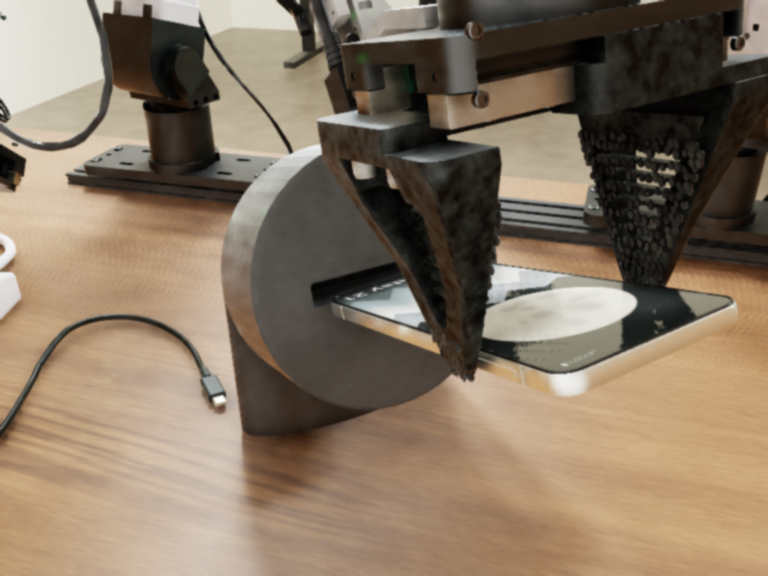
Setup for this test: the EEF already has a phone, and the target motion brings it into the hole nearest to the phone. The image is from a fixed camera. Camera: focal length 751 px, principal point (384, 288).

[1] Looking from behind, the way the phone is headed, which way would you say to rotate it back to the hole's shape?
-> Clockwise.
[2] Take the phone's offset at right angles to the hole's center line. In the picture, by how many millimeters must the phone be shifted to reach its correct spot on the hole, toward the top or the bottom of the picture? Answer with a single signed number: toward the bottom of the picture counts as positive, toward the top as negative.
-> -2.2 mm
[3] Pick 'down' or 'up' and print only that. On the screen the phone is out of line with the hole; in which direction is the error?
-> down
